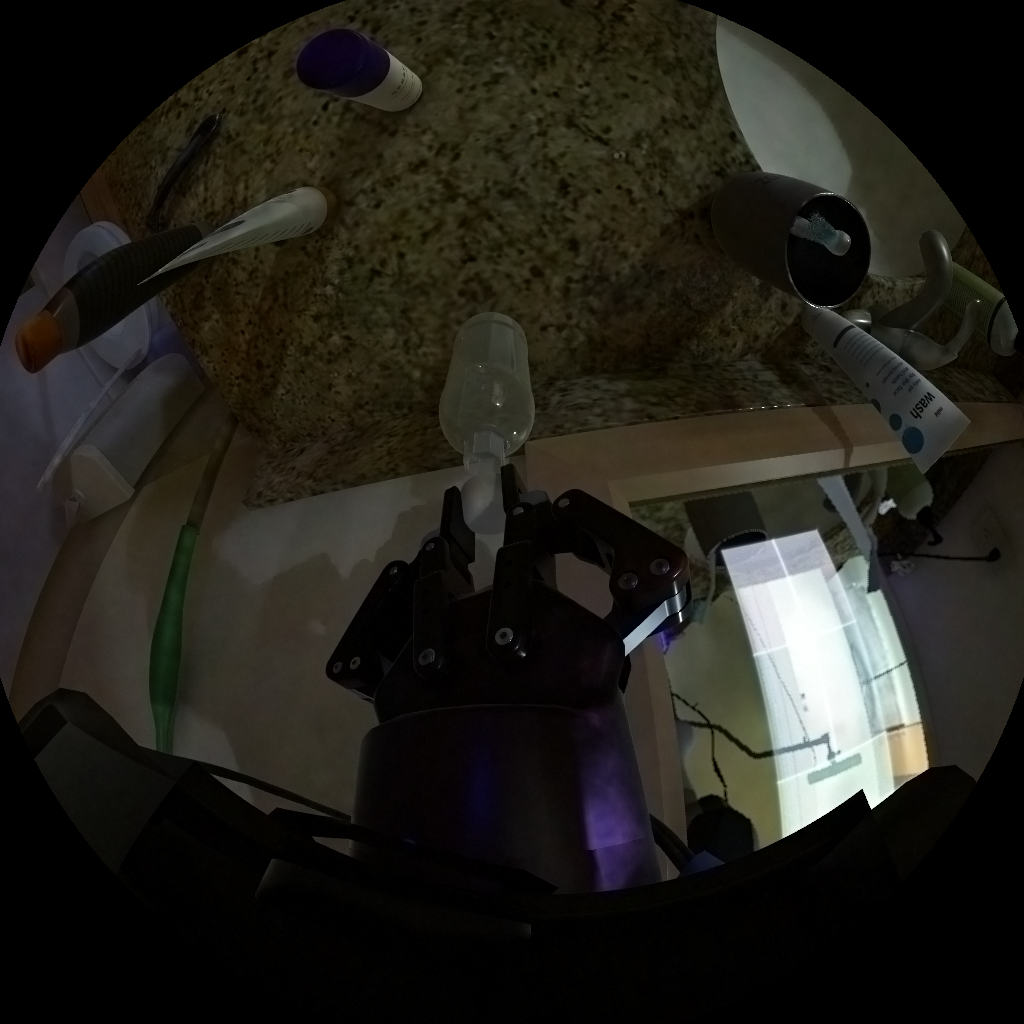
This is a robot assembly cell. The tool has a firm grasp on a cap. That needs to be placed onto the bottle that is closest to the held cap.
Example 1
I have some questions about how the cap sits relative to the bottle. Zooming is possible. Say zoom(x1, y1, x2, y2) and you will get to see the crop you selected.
zoom(430, 430, 540, 540)
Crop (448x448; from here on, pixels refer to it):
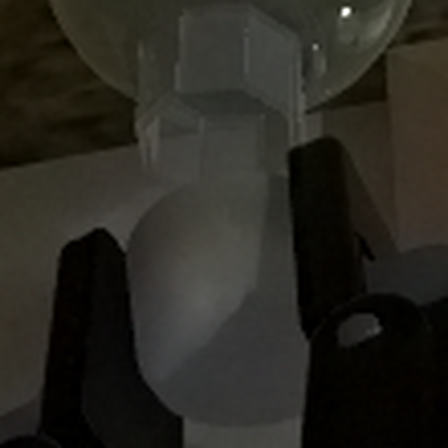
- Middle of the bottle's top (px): (220, 143)
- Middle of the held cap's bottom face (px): (235, 248)
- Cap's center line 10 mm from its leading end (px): (245, 309)
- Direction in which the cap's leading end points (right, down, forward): [-0.15, -0.77, 0.61]
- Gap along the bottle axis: 13.7 mm
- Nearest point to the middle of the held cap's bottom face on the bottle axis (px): (216, 219)
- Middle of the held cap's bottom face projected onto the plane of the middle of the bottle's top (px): (238, 172)
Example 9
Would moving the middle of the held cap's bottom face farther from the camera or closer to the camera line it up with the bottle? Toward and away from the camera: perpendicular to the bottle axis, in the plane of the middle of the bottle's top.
Closer
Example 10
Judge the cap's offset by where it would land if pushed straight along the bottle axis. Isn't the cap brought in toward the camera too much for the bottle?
No
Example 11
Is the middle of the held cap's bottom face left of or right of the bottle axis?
Right
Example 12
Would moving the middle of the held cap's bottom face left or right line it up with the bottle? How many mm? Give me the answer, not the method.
2.6 mm left
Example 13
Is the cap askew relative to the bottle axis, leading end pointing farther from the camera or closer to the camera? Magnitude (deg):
0°
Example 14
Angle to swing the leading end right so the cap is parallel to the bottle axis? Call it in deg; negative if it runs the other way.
8
